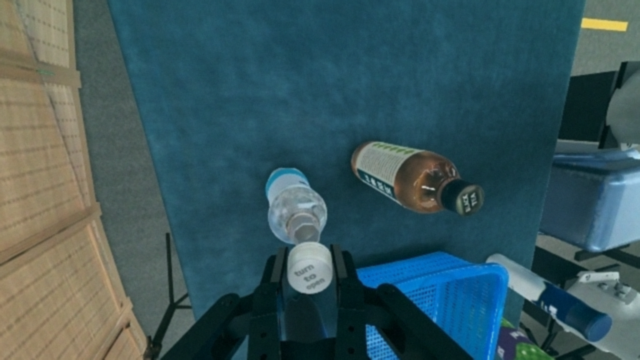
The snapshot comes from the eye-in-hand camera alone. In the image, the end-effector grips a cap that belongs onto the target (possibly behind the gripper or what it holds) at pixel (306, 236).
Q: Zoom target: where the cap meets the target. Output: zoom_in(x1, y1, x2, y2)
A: zoom_in(260, 210, 360, 310)
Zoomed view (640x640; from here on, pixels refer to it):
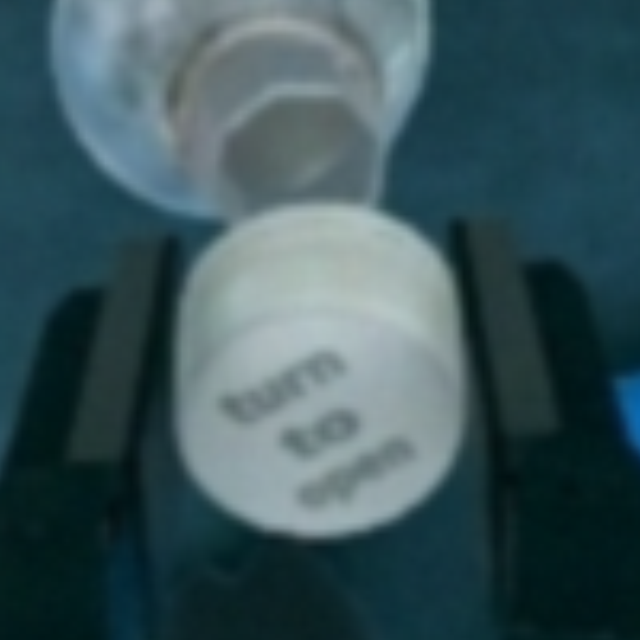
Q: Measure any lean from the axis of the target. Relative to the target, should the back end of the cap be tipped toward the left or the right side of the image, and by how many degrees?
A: Toward the right side, 13 degrees
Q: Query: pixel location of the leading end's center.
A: [320, 318]
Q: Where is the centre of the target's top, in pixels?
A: [299, 166]
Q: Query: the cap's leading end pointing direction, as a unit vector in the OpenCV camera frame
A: [-0.04, -0.35, 0.93]
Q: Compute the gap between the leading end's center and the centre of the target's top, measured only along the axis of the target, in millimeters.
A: 34.1 mm
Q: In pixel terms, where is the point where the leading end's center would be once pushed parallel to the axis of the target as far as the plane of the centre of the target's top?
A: [267, 170]
